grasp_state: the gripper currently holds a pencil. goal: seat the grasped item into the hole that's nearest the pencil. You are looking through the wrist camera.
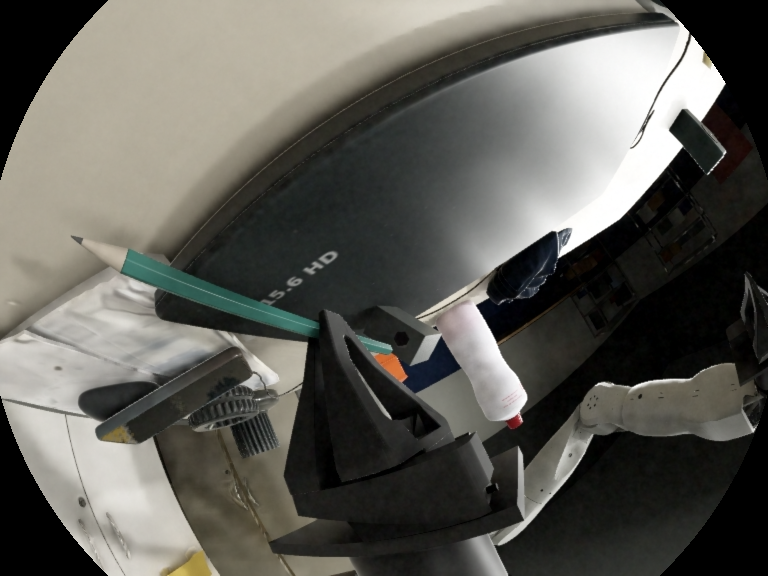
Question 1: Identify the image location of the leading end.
[388, 350]

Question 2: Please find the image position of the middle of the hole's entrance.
[401, 339]

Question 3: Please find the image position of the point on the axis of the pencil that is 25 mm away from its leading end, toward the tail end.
[369, 345]

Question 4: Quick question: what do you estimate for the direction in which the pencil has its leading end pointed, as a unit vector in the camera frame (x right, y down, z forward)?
[0.46, 0.31, 0.83]

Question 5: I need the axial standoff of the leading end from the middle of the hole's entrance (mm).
23.6

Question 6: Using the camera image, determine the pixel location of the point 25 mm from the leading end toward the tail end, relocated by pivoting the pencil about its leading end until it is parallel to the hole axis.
[367, 354]

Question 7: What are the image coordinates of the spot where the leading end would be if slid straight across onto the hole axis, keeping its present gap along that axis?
[385, 341]

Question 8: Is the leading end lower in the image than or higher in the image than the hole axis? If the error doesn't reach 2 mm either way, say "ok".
Lower

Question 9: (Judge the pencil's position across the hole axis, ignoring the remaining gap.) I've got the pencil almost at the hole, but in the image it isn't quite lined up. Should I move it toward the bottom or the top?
top

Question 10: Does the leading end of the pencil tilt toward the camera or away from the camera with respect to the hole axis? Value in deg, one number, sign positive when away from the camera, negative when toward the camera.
5

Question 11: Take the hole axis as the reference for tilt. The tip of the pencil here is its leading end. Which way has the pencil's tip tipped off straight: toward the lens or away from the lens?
Away from the lens, by 5°.

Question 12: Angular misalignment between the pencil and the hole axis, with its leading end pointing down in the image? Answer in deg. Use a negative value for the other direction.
11

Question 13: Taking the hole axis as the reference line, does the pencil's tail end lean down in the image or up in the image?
Up
